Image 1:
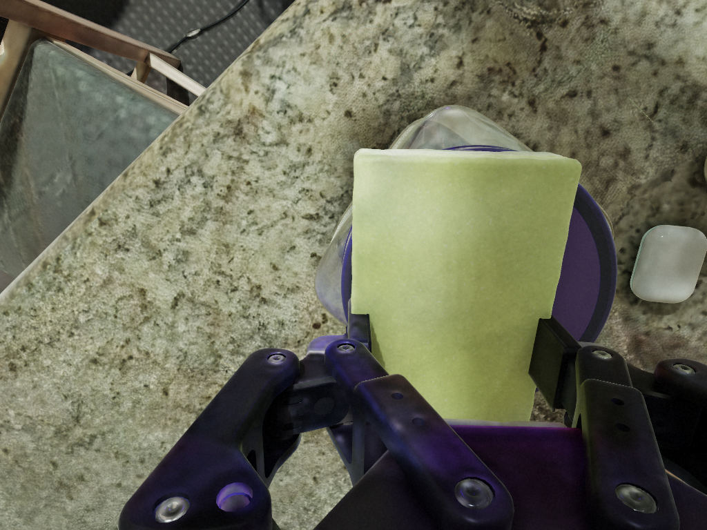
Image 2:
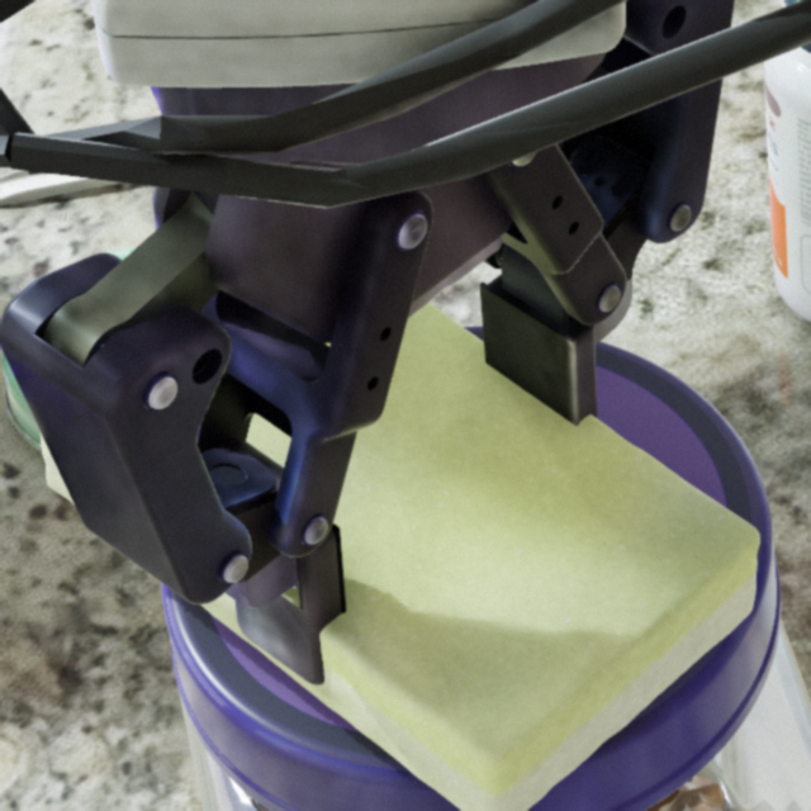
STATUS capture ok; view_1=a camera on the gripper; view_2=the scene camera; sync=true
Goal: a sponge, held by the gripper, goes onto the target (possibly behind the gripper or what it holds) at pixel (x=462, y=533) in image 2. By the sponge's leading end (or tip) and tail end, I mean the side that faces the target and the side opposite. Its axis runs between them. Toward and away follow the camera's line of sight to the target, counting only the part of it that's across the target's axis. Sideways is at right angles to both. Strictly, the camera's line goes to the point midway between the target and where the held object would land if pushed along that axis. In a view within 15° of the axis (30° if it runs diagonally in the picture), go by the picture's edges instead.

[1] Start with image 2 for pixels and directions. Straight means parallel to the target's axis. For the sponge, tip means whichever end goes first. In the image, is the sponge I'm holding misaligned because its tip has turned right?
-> No
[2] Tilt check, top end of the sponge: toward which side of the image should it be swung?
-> Left
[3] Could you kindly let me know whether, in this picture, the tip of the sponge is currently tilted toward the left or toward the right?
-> The tip is tilted toward the left.
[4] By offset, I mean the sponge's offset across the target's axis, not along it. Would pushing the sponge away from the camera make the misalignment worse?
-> No
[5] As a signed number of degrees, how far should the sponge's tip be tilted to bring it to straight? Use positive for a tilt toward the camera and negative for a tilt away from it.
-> +3°
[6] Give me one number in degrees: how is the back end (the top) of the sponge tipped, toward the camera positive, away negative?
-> +3°
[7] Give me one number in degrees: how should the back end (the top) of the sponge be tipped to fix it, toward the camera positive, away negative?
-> -3°
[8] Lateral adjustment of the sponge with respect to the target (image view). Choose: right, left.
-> Right
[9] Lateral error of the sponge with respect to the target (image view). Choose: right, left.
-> Left
